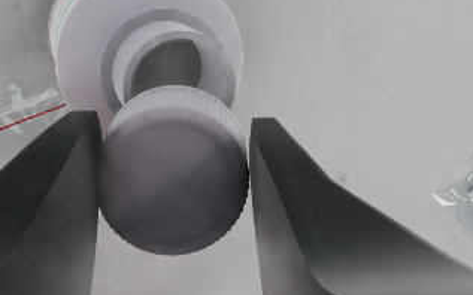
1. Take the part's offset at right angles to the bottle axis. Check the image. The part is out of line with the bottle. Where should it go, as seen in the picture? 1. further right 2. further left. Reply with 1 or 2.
1
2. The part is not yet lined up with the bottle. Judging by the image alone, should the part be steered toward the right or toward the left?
Toward the right
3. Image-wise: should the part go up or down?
Up
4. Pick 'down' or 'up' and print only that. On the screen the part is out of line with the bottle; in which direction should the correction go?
up
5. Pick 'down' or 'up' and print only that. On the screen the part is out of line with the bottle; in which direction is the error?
down
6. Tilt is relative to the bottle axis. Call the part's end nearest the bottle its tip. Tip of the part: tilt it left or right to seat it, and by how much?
Left by 12°
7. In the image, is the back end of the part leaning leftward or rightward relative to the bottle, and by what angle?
Leftward, 12°
